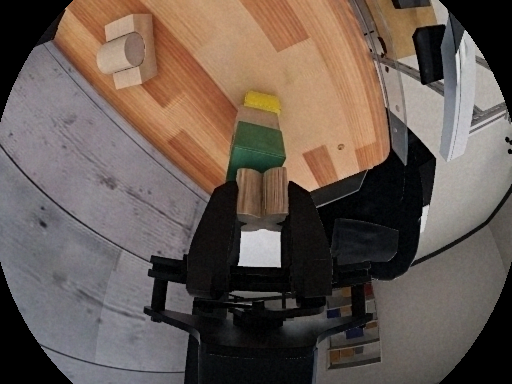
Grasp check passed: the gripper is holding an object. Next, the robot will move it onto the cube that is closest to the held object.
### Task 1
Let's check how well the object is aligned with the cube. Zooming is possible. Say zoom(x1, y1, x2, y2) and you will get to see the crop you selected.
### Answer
zoom(180, 110, 340, 270)
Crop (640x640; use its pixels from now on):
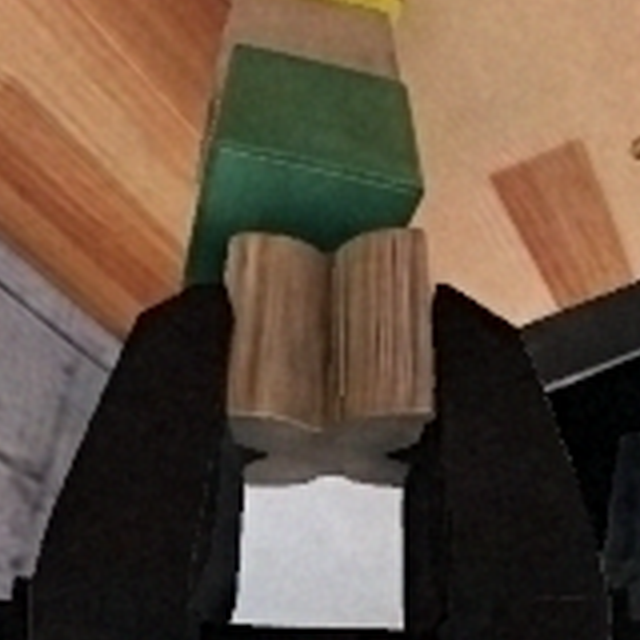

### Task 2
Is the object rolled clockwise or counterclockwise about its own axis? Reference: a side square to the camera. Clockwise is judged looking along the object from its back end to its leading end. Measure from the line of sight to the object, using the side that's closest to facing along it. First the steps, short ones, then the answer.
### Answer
Across its leading end, its midline runs from [243, 287] to [426, 282]
Square to the camera, that would run from [242, 281] to [425, 288]
So it's rolled about 7° counterclockwise
Answer: Counterclockwise

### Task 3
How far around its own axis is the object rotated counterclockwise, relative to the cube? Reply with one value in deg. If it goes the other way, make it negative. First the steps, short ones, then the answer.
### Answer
Across its leading end, its midline runs from [243, 287] to [426, 282]
Matched to the cube, that would run from [243, 267] to [419, 301]
So it's rolled about 21° counterclockwise
Answer: +21

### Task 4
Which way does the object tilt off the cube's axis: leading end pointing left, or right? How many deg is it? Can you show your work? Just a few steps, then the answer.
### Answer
Leading end at [334, 284]
20 mm back along its center line: [328, 422]
If it were straight, that would be at [334, 407]
The difference has a component of 5.6 px left
At about 8.48 px/mm, that's 5.6 / 8.48 = 0.7 mm
Its back end leans asin(0.7 / 20) = 2° that way, so its leading end points right
Answer: 2 degrees right

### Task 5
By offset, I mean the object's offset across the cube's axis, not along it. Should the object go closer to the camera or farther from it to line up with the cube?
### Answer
Closer

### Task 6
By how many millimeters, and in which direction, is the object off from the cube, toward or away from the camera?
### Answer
1.4 mm away from the camera

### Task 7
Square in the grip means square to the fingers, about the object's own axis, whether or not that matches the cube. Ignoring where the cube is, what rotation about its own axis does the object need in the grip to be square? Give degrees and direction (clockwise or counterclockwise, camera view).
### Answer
7° clockwise

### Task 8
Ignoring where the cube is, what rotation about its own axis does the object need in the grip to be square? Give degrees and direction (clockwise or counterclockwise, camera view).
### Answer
7° clockwise

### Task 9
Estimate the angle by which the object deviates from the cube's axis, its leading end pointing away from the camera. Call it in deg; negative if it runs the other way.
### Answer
-10

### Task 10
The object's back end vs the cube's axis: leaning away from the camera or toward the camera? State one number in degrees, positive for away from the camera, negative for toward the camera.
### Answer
+10

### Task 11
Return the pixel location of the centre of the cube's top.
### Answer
[294, 246]

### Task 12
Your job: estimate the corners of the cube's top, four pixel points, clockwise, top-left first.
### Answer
[209, 140], [429, 189], [362, 331], [178, 297]

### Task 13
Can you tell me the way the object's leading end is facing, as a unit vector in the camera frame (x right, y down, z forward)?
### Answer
[0.06, -0.85, 0.52]

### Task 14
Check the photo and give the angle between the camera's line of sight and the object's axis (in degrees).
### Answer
55

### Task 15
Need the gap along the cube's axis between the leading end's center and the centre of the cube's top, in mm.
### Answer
5.8

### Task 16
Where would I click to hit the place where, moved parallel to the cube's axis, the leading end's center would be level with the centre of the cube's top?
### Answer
[333, 254]
